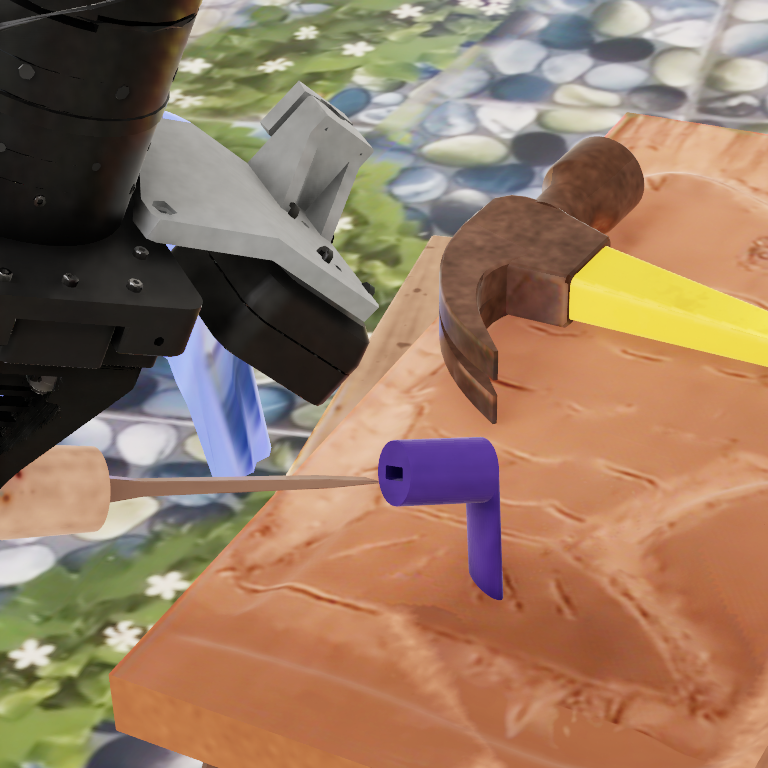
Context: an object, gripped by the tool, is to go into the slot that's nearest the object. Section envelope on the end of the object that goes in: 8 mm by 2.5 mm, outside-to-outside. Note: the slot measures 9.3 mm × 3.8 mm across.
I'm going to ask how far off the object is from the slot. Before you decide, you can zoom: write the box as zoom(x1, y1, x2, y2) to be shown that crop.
zoom(270, 360, 440, 530)
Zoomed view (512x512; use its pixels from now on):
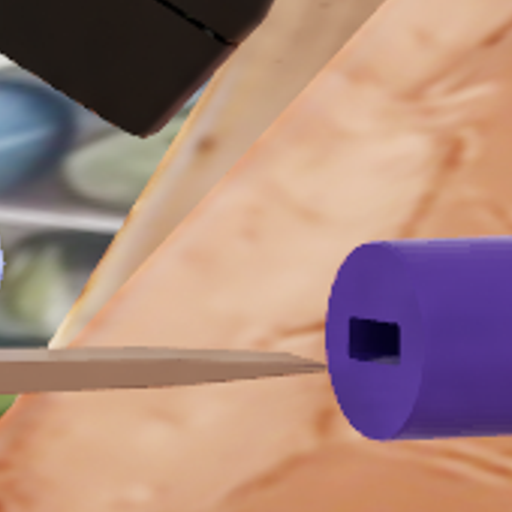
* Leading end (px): (305, 361)
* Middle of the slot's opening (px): (373, 341)
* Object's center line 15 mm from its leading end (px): (158, 366)
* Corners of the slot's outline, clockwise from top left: (348, 316), (400, 324), (399, 366), (348, 358)
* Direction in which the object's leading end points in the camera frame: [0.87, -0.01, 0.50]
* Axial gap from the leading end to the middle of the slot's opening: 4.7 mm
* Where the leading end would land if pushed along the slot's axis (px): (351, 359)

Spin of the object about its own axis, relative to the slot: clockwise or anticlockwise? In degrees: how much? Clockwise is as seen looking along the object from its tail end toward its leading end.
4 degrees clockwise

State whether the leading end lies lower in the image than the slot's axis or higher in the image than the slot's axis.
Lower

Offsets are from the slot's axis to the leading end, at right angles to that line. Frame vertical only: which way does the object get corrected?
Toward the top

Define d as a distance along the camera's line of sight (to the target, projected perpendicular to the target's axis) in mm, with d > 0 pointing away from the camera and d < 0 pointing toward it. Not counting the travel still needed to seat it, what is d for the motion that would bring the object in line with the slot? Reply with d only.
-4.2

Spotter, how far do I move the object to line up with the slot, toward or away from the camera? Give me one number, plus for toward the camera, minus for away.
+4.2 mm
